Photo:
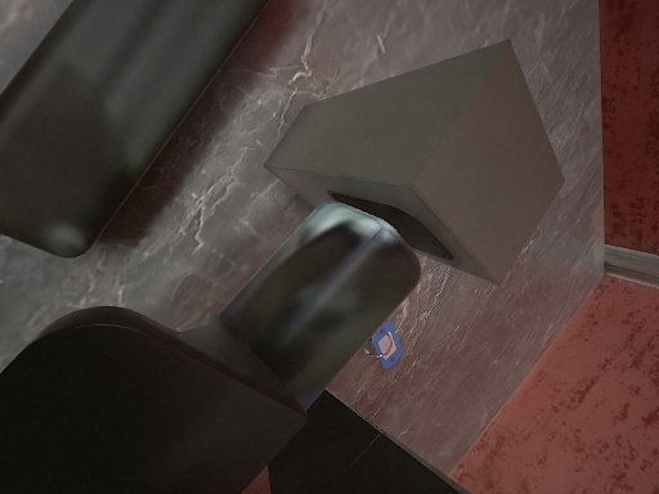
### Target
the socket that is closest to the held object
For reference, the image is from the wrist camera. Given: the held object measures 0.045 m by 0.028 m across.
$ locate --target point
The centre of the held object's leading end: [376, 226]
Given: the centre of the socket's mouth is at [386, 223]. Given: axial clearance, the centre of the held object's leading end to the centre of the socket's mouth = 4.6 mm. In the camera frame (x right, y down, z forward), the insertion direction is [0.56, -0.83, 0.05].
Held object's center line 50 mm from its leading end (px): [274, 338]
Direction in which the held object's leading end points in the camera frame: [0.67, -0.74, 0.03]
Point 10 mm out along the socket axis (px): [371, 246]
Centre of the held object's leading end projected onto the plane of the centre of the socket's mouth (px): [383, 215]
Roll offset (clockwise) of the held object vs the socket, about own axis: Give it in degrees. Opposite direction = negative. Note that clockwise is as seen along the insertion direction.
-4
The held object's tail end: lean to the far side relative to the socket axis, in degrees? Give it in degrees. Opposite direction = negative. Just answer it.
0
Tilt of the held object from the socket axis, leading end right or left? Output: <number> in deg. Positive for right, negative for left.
9
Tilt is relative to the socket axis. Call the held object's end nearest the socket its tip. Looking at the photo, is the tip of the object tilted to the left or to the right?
To the right.
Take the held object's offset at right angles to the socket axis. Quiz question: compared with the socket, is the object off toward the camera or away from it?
Toward it
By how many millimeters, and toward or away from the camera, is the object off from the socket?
9 mm toward the camera.
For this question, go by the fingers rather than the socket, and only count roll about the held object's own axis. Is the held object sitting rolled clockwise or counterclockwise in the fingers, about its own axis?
Clockwise
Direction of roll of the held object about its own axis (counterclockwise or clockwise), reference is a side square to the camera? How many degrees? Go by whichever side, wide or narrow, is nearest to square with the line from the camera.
Clockwise, 32°
